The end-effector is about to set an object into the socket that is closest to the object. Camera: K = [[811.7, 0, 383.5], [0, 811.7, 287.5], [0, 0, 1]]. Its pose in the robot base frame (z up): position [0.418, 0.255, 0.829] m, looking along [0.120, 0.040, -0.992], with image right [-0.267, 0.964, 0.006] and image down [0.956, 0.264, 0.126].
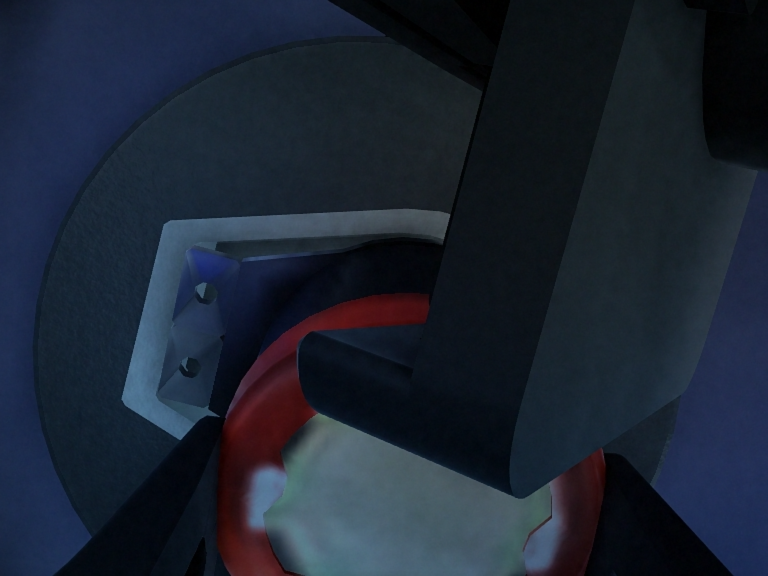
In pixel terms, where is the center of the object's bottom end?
[361, 367]
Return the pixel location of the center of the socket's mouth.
[358, 371]
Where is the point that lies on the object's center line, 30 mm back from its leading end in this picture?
[354, 464]
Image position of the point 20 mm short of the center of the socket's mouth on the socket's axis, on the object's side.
[355, 399]
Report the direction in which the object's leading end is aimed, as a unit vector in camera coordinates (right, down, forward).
[0.01, -0.35, 0.94]
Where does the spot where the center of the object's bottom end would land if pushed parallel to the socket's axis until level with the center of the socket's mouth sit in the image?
[362, 356]
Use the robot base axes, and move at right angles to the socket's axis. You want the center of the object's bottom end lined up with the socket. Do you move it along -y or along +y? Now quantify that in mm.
0.0 mm
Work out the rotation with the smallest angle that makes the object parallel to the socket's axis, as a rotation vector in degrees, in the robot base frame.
[3, -13, 0]
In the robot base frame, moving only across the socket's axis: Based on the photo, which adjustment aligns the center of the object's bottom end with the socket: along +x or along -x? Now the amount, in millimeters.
+x, 2.9 mm
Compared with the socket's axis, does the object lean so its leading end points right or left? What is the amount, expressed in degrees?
right, 1°
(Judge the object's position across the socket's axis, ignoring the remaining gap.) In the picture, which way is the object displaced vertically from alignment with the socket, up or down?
Up
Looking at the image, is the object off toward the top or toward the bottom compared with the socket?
It's off toward the top of the image.
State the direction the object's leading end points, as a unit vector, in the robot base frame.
[-0.22, -0.05, -0.97]
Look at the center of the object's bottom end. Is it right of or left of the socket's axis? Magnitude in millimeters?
right, 0.8 mm
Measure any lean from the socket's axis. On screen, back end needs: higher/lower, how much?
Higher, 13°
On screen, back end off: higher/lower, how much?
Lower, 13°
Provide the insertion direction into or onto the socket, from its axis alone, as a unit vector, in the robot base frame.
[0.00, 0.00, -1.00]
